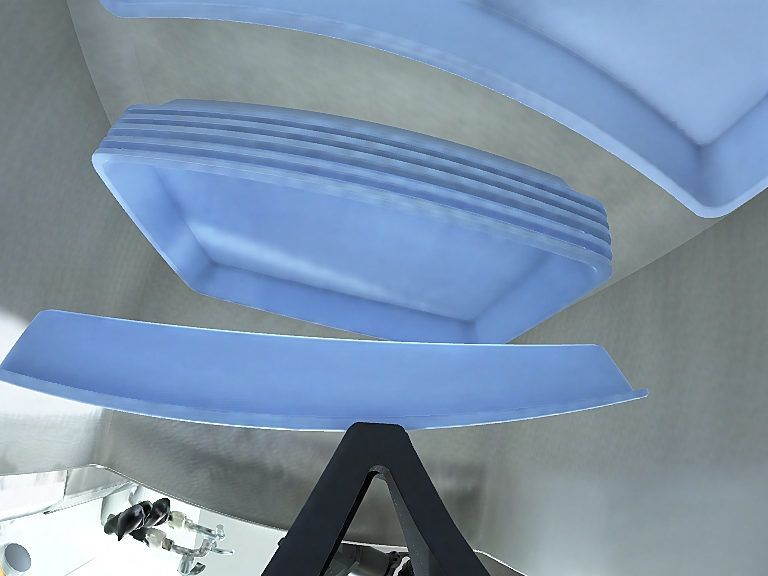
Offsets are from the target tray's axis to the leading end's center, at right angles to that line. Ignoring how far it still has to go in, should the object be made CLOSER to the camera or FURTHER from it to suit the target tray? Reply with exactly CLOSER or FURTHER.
FURTHER
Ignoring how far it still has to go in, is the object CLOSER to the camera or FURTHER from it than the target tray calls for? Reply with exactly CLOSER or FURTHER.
CLOSER
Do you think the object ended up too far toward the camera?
Yes
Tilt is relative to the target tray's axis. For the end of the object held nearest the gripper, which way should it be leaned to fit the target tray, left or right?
left
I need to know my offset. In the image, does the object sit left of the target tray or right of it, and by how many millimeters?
Right of it, 12.8 mm
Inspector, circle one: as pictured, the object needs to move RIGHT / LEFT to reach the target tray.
Left
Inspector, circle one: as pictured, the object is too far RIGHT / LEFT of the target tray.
Right
